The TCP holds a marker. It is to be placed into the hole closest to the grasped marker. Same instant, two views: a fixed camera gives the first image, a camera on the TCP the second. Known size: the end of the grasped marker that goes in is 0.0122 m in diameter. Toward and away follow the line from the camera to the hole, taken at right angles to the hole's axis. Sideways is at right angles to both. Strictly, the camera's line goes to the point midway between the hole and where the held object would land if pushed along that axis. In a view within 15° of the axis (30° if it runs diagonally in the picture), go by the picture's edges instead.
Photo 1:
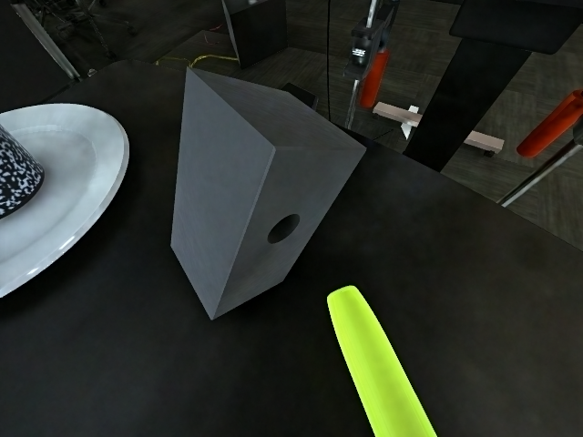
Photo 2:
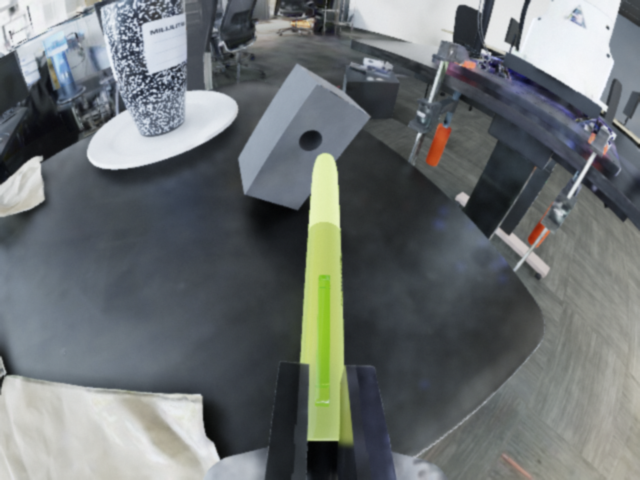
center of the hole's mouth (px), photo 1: [284, 229]
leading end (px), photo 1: [340, 290]
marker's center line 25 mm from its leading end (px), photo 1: [386, 393]
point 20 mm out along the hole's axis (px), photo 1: [321, 272]
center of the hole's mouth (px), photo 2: [310, 140]
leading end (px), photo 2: [325, 159]
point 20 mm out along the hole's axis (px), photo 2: [320, 158]
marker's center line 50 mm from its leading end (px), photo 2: [324, 231]
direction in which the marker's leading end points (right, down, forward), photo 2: [0.02, -0.76, 0.65]
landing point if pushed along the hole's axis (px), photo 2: [310, 134]
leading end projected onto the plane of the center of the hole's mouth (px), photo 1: [281, 224]
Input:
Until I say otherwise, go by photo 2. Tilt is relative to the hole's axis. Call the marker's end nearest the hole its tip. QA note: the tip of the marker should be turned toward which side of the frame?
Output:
Left
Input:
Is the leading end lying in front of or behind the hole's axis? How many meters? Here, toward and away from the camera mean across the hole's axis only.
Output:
in front, 0.0041 m
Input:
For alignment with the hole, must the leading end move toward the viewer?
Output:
no
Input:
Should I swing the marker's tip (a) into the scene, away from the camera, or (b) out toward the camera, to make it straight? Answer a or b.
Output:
b
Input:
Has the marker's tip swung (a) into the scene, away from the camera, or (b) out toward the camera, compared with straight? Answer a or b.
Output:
a
